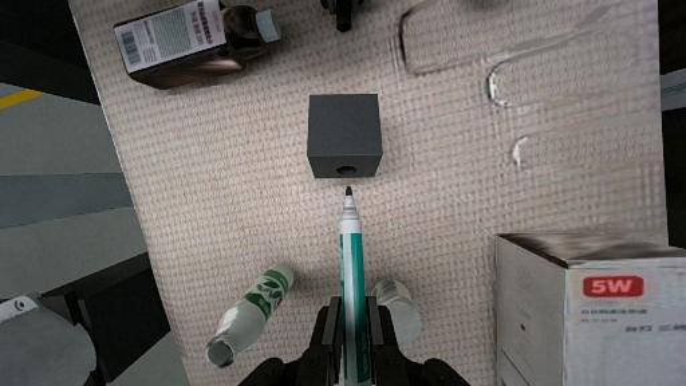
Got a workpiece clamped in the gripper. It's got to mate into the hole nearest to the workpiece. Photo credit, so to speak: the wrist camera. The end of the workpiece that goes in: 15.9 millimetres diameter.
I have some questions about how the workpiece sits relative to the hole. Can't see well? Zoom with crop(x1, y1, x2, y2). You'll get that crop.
crop(280, 140, 430, 290)
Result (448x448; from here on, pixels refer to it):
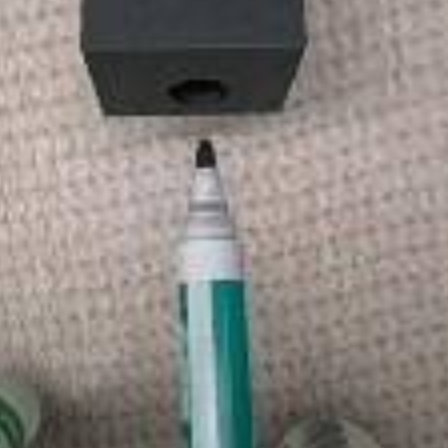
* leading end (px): [204, 139]
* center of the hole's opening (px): [198, 92]
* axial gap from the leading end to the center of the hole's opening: 16.0 mm
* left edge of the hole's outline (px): [168, 93]
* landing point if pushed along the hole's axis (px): [203, 81]
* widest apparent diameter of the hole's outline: 61 px
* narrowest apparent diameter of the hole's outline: 25 px
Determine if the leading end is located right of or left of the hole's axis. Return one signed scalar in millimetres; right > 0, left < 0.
+1.2
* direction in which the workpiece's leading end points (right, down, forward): [-0.04, -0.96, 0.29]
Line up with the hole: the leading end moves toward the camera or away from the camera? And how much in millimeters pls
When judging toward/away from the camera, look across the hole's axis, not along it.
Can't tell exactly from this view: somewhere between 3.0 mm away and 14.0 mm away. I'd look again from closer, or from another side.
